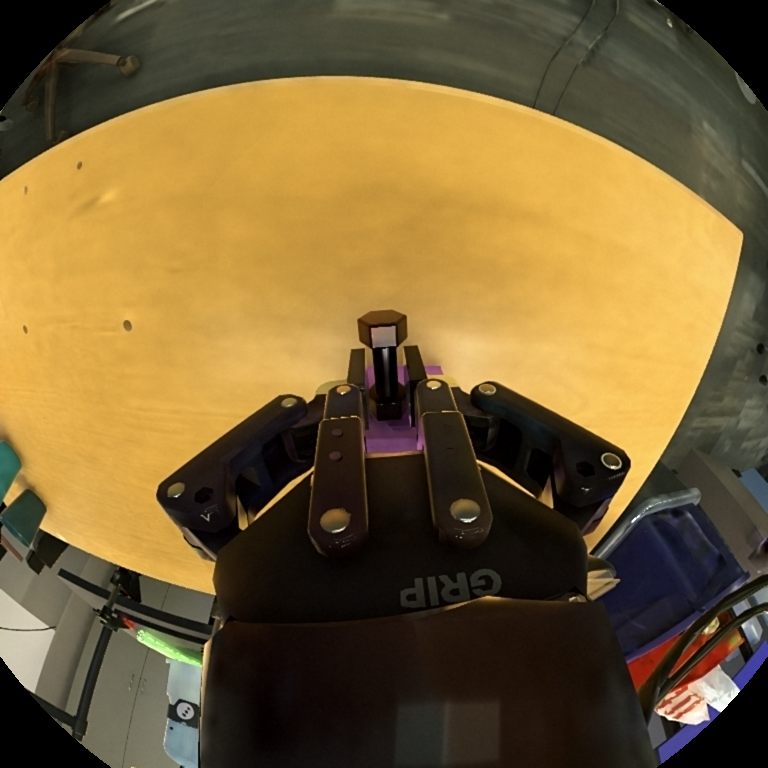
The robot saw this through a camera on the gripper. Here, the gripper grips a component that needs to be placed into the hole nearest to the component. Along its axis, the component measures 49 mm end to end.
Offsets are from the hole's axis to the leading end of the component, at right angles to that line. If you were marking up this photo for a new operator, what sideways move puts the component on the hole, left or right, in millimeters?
Right, 9 mm

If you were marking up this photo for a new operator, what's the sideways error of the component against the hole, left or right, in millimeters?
Left, 9 mm

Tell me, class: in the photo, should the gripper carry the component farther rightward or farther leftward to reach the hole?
It should carry it farther rightward.

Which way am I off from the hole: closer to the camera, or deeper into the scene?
Deeper into the scene.

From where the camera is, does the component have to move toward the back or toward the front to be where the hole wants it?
front

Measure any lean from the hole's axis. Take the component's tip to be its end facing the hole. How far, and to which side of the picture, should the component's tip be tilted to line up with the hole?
4° to the left

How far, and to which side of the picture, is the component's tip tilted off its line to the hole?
4° to the right

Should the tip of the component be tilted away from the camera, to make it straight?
No

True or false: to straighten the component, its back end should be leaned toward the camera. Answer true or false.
false

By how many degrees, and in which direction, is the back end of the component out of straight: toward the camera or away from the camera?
2°, toward the camera
